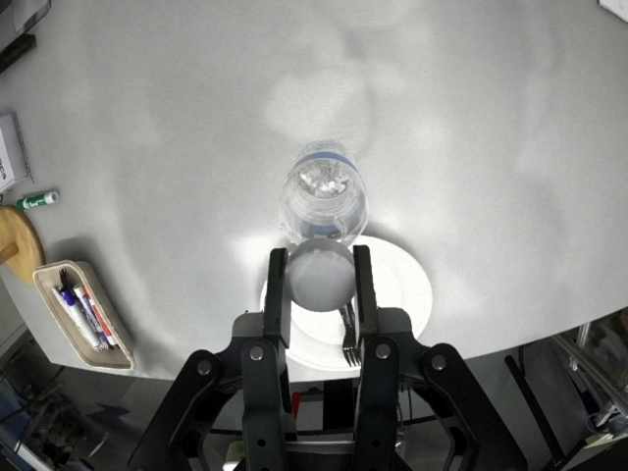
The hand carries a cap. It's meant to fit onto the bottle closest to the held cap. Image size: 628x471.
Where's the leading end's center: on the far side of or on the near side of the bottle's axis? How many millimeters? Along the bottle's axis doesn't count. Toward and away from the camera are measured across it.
2 mm to the near side
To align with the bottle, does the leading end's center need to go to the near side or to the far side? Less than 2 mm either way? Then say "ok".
ok
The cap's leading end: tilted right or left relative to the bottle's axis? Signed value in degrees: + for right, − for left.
1
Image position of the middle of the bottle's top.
(322, 239)
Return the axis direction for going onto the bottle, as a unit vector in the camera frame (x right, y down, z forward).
[0.04, -0.41, 0.91]
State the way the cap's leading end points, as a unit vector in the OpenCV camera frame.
[0.05, -0.42, 0.91]
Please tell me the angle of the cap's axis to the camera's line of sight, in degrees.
31
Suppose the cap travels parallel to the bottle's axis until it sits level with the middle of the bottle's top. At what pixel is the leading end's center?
(322, 236)
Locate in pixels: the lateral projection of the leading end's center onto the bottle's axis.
(321, 271)
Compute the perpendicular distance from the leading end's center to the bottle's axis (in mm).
2
